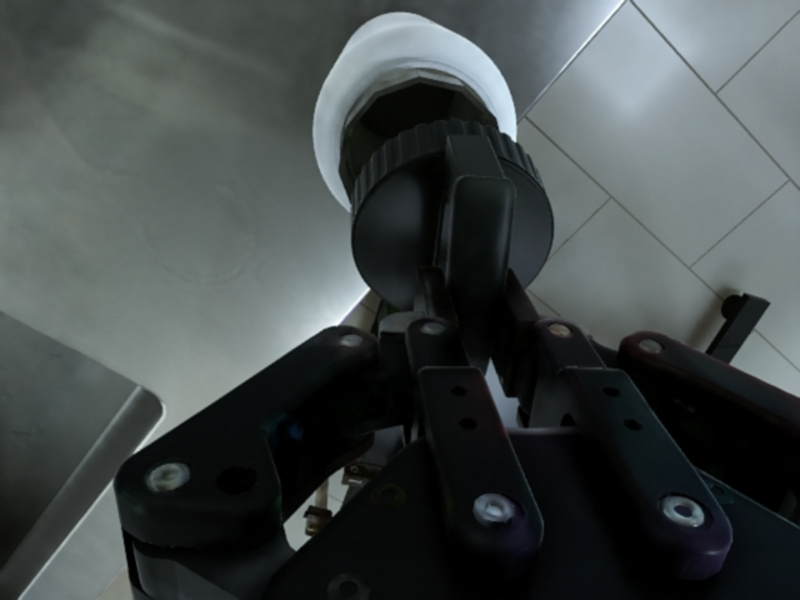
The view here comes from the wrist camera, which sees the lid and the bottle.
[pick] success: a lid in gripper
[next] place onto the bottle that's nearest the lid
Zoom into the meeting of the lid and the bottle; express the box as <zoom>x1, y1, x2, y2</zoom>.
<zoom>210, 0, 680, 470</zoom>
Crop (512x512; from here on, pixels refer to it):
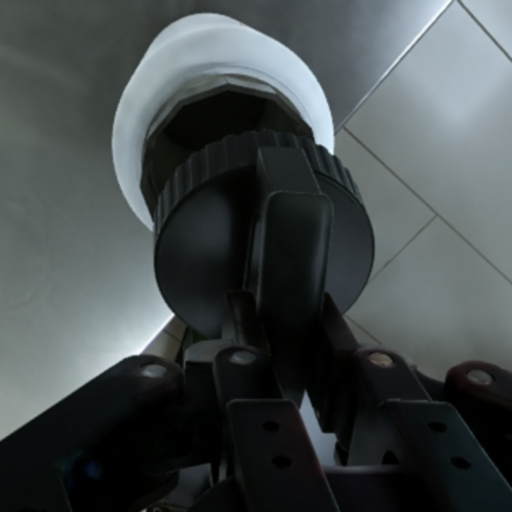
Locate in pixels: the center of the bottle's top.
x=231, y=181
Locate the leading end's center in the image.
x=257, y=229
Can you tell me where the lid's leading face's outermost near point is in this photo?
x=228, y=134
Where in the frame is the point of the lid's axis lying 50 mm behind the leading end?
x=275, y=326
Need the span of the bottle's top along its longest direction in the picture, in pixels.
183 px
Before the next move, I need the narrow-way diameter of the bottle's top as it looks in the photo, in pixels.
175 px
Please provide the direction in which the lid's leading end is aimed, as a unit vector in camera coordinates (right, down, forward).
[-0.04, -0.64, 0.76]
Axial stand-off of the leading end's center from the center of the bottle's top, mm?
13 mm
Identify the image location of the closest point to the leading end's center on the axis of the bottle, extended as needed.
x=234, y=192
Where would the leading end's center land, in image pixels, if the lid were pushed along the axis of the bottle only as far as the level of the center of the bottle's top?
x=253, y=217
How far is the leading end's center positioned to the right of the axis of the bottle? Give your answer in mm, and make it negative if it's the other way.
+4
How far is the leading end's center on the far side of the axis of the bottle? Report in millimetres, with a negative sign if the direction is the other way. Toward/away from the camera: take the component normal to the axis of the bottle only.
+14
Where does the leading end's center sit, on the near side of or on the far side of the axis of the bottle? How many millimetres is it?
Far side, 14 mm
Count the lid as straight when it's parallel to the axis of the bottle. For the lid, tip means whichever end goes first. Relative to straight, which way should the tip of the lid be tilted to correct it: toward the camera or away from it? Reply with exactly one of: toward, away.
away
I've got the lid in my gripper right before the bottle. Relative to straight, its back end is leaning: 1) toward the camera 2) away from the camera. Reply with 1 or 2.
2
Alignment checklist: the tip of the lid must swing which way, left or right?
left
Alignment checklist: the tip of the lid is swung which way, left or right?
right
